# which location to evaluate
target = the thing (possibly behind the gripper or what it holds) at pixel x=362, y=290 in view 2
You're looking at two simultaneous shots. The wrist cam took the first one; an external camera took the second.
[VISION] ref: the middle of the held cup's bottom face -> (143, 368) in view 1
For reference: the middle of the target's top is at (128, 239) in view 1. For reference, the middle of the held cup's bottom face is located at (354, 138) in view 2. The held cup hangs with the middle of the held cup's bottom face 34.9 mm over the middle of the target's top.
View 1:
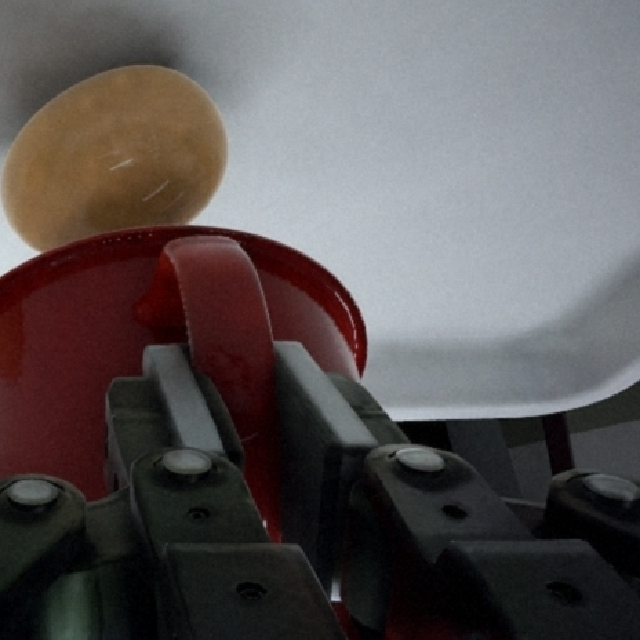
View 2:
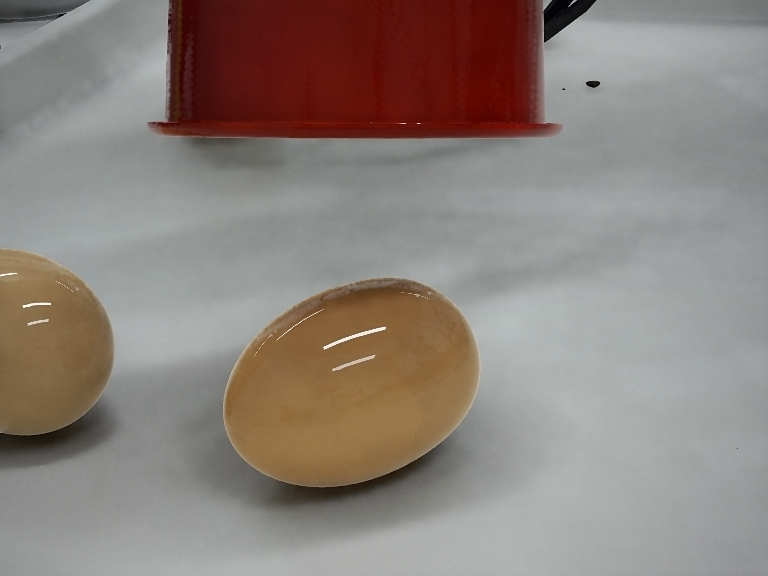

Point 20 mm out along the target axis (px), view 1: (139, 315)
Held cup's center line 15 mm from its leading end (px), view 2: (355, 70)
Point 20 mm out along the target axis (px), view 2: (358, 207)
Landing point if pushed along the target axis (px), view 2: (360, 283)
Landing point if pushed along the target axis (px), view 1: (125, 231)

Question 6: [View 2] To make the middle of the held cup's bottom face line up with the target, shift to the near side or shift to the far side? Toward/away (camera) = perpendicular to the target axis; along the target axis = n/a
Near side

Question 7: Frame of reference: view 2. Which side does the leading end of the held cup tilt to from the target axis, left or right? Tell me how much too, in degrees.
3° left

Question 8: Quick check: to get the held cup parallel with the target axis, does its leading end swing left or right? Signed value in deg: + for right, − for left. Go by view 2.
3

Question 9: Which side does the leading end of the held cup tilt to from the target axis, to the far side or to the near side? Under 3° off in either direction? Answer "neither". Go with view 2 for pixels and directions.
Near side

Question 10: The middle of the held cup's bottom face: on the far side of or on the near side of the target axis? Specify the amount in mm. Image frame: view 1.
4.1 mm to the near side

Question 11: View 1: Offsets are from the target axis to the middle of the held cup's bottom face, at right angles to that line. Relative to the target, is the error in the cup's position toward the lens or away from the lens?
Toward the lens

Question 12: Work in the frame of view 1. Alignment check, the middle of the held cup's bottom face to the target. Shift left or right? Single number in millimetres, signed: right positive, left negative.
0.5

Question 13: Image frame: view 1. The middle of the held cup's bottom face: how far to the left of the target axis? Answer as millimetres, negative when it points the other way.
0.5
